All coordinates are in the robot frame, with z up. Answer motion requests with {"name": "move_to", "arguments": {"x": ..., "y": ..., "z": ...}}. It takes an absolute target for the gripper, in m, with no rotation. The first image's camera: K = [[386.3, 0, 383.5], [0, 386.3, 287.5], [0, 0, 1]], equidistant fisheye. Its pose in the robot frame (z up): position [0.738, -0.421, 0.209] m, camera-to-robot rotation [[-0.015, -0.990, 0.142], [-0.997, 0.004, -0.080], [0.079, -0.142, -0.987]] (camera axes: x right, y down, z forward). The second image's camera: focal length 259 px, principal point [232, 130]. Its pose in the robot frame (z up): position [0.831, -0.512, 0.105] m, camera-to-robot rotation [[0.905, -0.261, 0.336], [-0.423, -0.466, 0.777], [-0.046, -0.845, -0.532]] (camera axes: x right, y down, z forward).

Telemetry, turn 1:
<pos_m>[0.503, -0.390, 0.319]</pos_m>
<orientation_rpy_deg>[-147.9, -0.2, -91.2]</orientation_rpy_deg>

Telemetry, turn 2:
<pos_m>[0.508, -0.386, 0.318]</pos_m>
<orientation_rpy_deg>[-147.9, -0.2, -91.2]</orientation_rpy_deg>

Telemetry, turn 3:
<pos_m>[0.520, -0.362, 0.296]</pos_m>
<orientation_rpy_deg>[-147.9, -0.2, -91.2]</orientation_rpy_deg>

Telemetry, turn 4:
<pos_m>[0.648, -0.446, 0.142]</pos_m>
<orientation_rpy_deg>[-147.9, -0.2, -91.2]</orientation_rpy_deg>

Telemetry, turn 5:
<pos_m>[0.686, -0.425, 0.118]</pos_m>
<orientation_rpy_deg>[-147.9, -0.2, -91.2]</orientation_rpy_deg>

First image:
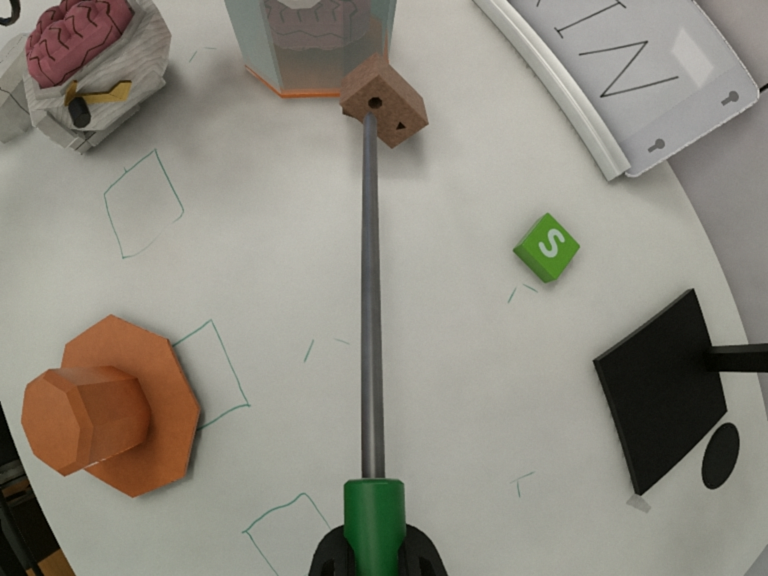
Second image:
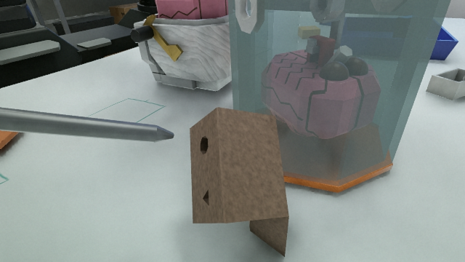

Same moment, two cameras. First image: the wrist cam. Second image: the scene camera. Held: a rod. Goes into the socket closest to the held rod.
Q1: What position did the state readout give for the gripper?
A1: [0.686, -0.425, 0.118]

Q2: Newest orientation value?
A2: [-147.9, -0.2, -91.2]

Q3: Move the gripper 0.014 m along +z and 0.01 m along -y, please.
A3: {"name": "move_to", "arguments": {"x": 0.686, "y": -0.435, "z": 0.132}}

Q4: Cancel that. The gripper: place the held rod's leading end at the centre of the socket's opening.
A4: {"name": "move_to", "arguments": {"x": 0.696, "y": -0.428, "z": 0.112}}
